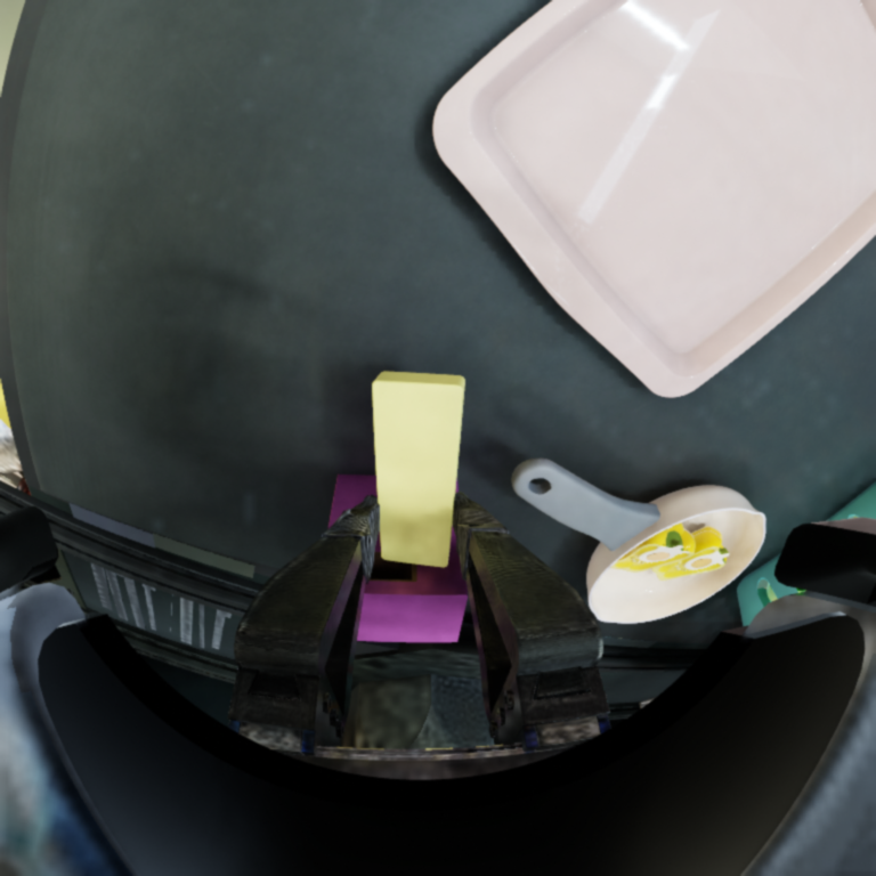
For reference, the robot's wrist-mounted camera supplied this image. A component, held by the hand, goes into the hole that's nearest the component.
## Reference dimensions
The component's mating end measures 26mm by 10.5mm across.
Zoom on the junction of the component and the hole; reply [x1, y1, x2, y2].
[230, 310, 570, 650]
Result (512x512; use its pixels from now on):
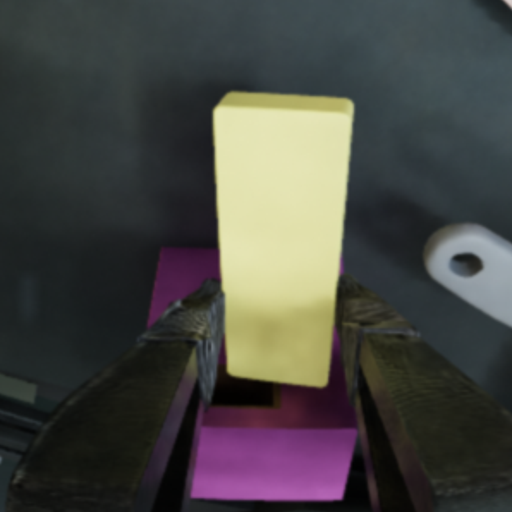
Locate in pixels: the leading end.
[279, 369]
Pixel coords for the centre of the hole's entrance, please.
[220, 385]
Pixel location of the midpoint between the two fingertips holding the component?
[279, 285]
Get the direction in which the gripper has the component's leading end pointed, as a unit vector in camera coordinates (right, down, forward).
[-0.04, 0.85, 0.53]
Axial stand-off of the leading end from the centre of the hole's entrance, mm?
1.7 mm
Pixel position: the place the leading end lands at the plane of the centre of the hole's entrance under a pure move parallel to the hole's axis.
[279, 373]
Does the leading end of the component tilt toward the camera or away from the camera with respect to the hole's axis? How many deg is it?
7° toward
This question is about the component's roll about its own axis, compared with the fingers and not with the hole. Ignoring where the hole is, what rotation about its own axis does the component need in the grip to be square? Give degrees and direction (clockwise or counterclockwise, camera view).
10° counterclockwise
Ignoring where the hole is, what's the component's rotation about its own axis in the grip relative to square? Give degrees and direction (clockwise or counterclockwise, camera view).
10° clockwise
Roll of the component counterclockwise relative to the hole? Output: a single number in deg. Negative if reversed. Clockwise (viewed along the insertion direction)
-9
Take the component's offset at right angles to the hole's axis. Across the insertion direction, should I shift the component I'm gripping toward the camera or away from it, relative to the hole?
I should shift it toward the camera.
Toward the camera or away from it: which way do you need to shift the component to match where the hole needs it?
Toward
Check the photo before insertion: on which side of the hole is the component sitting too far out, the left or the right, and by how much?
The right, 15.5 mm
